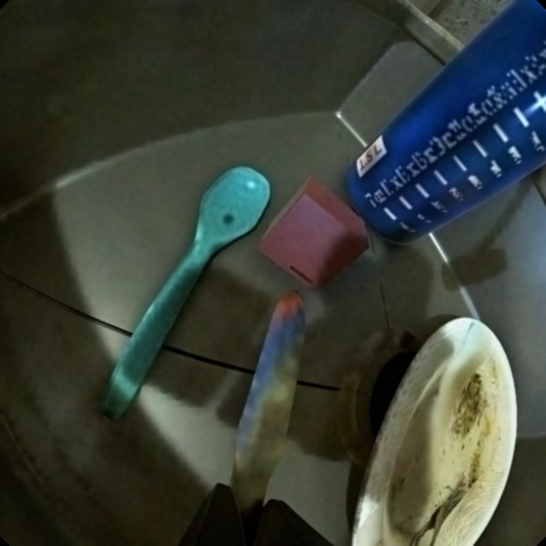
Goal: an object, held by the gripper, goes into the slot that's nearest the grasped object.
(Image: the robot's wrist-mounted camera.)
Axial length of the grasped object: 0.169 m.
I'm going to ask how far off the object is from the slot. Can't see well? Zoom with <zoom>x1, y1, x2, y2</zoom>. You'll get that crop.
<zoom>190, 230, 360, 400</zoom>
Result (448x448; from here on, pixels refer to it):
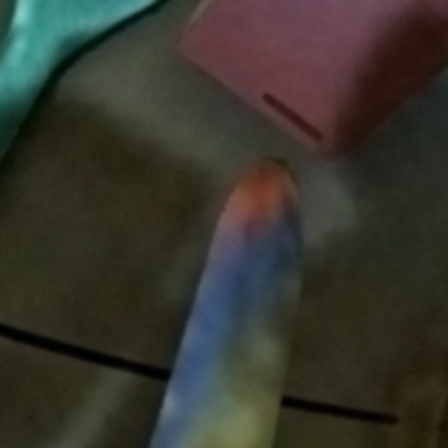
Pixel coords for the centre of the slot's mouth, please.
(293, 117)
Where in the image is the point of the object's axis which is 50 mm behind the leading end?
(225, 390)
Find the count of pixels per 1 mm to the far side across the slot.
4.0
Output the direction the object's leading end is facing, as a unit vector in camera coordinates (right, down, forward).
[0.21, -0.57, 0.79]
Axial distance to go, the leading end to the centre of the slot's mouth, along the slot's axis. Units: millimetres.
13 mm
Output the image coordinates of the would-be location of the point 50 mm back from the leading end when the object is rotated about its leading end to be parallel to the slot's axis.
(220, 390)
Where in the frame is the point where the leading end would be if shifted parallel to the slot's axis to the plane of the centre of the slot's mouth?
(289, 128)
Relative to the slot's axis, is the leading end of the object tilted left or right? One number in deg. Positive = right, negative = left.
-0.8
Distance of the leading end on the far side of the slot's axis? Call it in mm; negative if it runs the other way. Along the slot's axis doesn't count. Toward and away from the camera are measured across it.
3
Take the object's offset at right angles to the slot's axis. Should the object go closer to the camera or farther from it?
Closer
